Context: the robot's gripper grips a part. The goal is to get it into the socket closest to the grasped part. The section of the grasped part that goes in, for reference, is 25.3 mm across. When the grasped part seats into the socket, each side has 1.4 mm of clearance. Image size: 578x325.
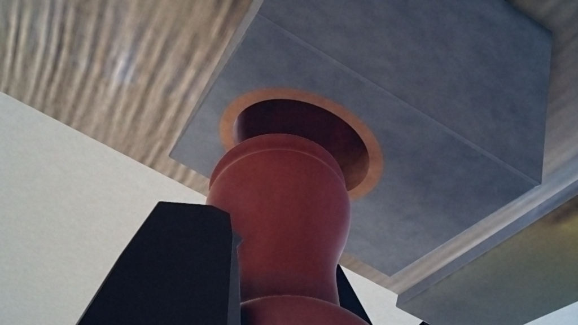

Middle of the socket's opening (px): (299, 151)
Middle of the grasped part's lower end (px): (277, 190)
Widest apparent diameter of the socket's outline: 142 px
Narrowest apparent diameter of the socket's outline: 89 px
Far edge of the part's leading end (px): (263, 243)
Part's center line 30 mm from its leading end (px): (281, 306)
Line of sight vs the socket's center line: 51°
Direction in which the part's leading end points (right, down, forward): [-0.04, -0.52, 0.85]
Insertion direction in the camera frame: [0.28, -0.74, 0.61]

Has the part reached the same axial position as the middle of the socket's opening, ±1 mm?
No
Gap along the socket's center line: 13 mm

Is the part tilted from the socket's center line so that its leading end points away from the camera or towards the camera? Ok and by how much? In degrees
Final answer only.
Away, 23°

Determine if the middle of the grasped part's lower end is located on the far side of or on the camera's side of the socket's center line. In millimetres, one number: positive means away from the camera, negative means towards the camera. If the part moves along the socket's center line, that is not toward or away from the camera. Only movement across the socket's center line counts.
-3

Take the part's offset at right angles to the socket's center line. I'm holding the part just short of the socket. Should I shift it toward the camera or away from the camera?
I should shift it away from the camera.

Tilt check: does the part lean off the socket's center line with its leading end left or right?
Left

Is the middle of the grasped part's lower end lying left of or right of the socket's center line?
Left

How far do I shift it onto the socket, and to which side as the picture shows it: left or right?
1 mm to the right
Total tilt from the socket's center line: 26°
